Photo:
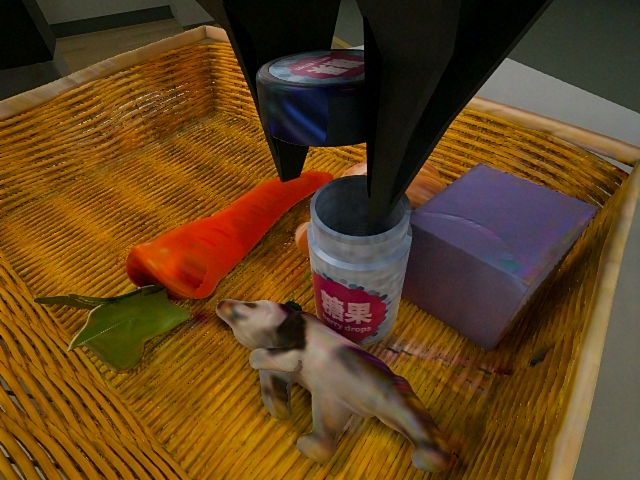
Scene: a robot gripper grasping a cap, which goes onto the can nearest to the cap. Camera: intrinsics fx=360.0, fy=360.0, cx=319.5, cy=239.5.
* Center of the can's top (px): (359, 204)
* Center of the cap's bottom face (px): (331, 117)
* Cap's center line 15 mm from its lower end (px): (330, 72)
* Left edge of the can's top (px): (309, 204)
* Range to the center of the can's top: 14.5 cm
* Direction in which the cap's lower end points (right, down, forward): [0.05, 0.77, 0.63]
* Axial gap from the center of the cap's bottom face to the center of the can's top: 32 mm
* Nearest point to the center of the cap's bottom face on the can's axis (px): (362, 130)
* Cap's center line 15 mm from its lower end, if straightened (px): (330, 74)
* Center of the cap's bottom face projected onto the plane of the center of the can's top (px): (334, 189)

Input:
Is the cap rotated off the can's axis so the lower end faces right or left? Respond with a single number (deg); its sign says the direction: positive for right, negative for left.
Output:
0

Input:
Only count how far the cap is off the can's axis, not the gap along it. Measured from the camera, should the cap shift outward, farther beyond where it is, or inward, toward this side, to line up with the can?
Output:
Inward

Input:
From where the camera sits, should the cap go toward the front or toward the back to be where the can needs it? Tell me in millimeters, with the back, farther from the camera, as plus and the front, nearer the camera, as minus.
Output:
-10 mm

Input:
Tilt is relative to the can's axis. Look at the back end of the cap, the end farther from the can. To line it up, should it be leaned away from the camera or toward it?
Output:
Toward it
